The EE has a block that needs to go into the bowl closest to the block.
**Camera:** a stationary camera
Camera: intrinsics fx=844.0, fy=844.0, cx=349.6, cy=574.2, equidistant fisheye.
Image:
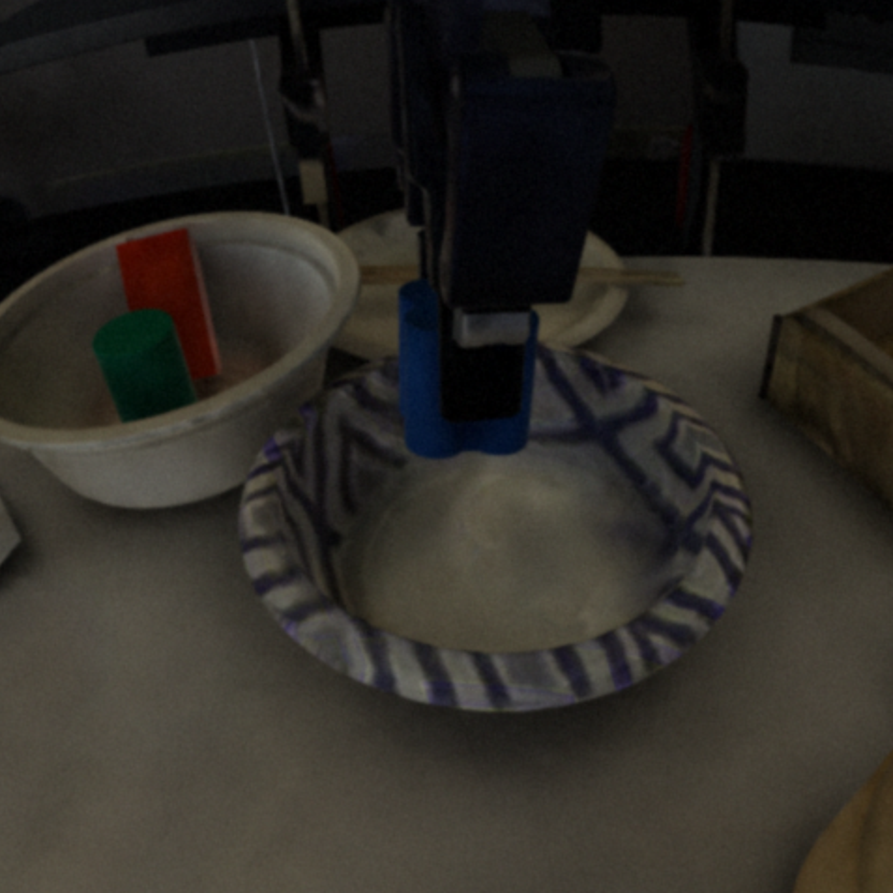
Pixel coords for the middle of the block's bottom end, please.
(462, 423)
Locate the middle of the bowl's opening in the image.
(495, 471)
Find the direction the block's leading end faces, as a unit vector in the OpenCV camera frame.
[0.05, 0.73, 0.68]
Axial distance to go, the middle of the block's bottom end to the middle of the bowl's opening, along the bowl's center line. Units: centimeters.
0.5 cm
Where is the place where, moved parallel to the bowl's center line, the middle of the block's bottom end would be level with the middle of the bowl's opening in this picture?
(462, 436)
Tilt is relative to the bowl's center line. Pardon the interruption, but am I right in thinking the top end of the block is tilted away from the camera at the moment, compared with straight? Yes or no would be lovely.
Yes
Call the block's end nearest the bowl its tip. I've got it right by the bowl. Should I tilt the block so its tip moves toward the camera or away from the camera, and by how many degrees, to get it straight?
Tip away from the camera, 7°
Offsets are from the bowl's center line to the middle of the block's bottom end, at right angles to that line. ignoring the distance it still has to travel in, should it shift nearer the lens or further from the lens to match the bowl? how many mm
nearer the lens, 16 mm
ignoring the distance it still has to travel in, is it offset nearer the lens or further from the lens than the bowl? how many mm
further from the lens, 16 mm
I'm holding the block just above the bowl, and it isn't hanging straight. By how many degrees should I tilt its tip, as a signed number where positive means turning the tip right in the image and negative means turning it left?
4°
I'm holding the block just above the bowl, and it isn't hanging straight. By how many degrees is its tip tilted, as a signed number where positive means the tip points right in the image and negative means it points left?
-4°
